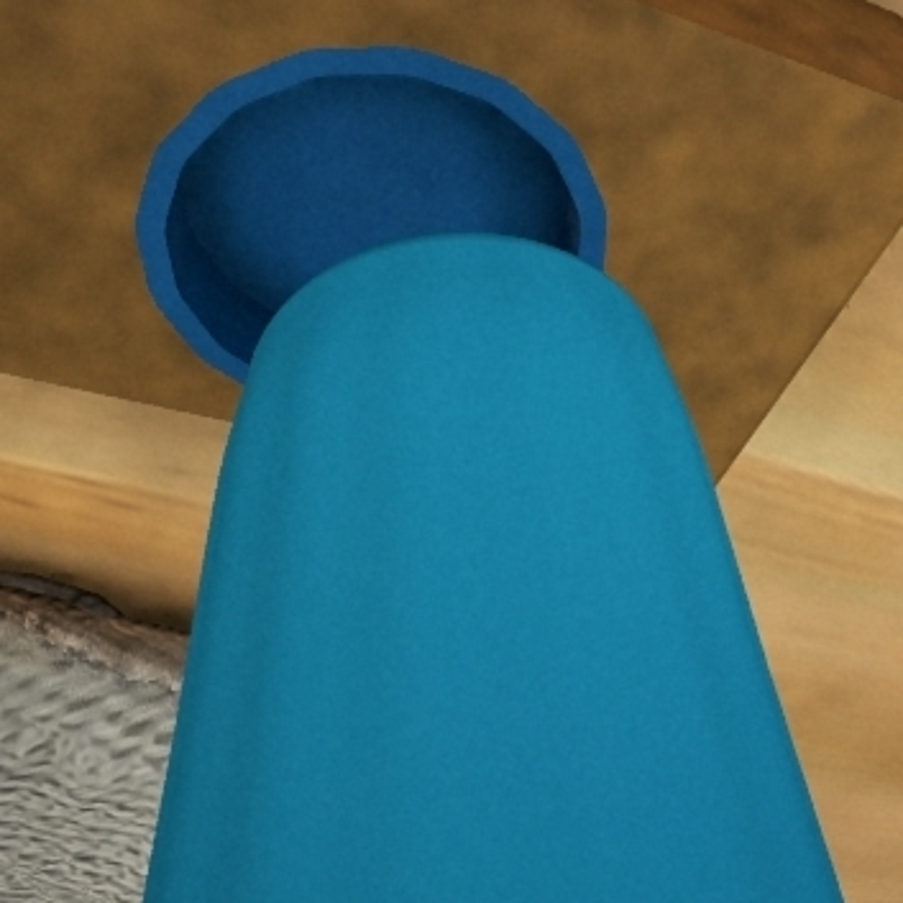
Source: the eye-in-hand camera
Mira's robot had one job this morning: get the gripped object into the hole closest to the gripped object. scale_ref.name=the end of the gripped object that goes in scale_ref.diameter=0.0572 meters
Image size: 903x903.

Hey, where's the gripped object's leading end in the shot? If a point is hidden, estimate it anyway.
(457, 365)
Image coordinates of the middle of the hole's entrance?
(379, 254)
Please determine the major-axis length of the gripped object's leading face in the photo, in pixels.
380
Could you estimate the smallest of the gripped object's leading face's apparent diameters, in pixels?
254
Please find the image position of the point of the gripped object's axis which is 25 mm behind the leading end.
(468, 516)
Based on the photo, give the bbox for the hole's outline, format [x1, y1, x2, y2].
[164, 75, 579, 401]
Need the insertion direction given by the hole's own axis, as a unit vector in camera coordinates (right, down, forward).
[-0.12, -0.66, 0.74]
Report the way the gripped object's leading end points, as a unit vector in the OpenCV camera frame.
[-0.13, -0.73, 0.67]
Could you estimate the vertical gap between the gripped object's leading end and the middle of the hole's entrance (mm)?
22
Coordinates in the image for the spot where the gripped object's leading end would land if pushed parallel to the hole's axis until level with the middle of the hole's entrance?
(452, 265)
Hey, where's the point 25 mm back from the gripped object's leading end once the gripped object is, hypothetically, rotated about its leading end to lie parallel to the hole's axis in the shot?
(465, 503)
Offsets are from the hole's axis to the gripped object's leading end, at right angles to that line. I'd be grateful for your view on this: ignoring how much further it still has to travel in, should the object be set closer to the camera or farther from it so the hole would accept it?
closer
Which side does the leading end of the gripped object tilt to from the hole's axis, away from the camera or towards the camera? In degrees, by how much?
6° towards
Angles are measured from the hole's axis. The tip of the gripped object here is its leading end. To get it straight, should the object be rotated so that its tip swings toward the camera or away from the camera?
Away from the camera
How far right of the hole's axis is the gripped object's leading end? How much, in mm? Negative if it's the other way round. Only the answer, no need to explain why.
11
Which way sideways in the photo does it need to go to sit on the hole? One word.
left
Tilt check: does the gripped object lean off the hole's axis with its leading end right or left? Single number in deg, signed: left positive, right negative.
1
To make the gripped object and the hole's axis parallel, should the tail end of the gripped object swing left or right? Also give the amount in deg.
1° left
